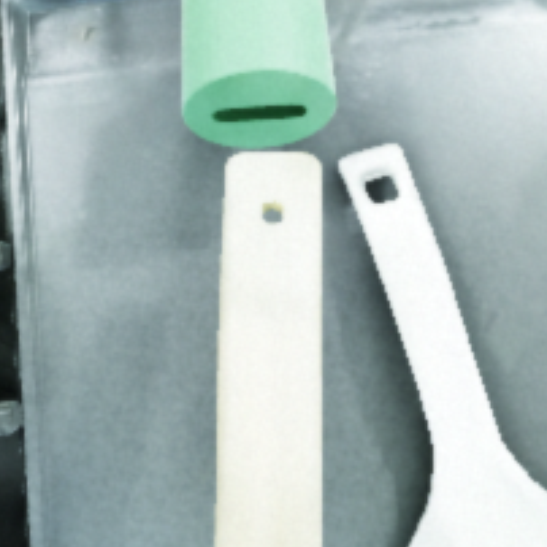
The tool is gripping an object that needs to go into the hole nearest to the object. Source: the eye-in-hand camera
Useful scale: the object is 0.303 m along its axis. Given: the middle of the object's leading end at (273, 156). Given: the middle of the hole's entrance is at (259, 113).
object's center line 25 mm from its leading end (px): (273, 242)
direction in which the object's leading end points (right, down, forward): [0.04, -0.92, 0.40]
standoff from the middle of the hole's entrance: 17.8 mm
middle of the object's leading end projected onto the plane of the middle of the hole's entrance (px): (268, 101)
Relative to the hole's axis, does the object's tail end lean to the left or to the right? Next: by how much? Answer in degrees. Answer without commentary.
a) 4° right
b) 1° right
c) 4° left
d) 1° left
c
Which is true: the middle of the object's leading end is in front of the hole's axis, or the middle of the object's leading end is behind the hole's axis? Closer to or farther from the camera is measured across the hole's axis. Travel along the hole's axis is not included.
in front
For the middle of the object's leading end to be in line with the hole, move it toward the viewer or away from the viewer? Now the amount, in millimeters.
6.3 mm away
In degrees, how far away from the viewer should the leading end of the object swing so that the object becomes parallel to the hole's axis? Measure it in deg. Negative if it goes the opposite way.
1
